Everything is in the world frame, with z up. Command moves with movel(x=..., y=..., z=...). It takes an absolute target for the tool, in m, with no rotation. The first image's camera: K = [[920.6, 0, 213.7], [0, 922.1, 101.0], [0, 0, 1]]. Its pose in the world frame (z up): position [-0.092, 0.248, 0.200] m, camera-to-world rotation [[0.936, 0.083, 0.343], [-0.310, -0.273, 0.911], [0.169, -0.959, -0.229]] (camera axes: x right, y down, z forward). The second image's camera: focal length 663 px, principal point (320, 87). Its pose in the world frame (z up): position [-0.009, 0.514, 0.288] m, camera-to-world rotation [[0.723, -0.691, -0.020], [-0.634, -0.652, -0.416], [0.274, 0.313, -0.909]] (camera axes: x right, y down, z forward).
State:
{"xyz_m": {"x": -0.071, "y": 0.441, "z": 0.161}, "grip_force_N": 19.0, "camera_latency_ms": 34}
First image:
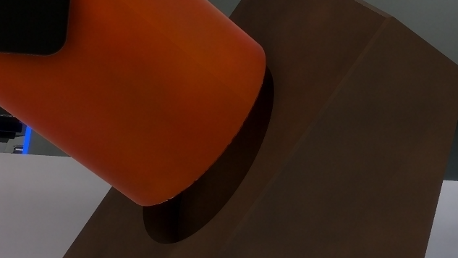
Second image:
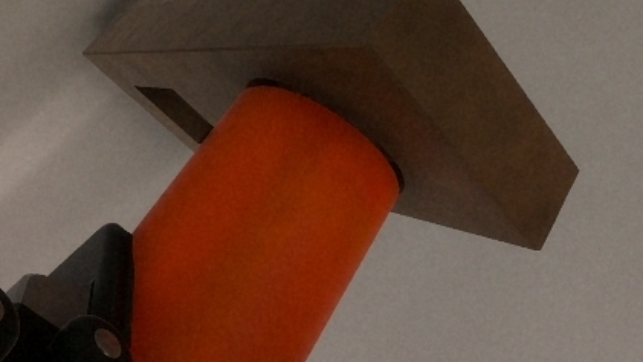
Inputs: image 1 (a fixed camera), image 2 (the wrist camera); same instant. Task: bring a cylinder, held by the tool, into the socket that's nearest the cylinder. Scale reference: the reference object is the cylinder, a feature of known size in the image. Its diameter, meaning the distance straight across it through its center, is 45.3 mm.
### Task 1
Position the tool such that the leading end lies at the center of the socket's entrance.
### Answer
movel(x=-0.069, y=0.439, z=0.156)
